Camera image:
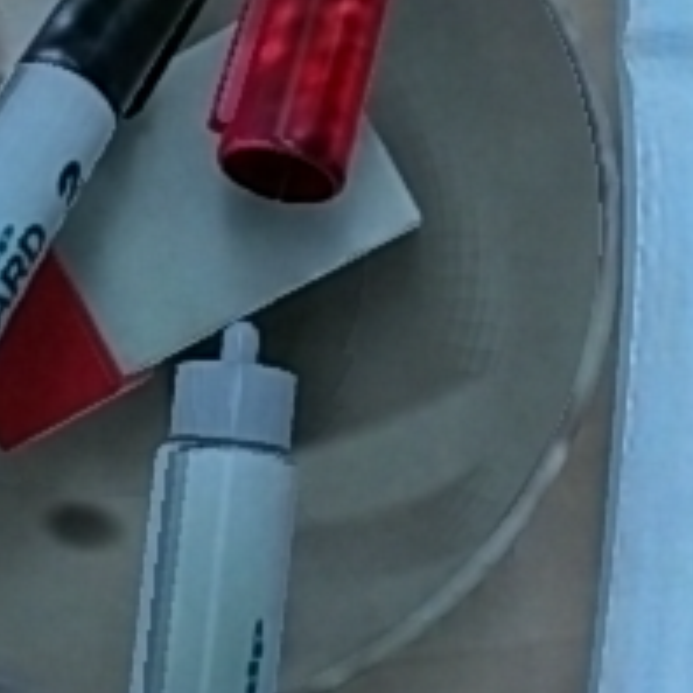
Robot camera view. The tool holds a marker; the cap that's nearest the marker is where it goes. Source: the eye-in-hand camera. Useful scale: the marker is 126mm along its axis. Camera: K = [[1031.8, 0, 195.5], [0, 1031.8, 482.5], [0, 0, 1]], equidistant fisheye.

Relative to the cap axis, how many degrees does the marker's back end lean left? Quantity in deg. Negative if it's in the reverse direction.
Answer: -9

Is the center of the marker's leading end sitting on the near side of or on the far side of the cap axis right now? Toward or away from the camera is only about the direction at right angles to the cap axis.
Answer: Near side

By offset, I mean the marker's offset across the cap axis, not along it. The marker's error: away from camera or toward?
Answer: Toward the camera.

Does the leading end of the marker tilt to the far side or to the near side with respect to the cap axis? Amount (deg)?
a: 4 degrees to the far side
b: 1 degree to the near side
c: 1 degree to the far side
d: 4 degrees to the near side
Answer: d
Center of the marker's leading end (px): (242, 321)
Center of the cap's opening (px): (278, 177)
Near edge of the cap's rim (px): (284, 153)
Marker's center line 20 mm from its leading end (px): (220, 528)
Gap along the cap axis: 20.5 mm
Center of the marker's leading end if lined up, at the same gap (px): (233, 347)
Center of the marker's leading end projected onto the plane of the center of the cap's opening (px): (291, 138)
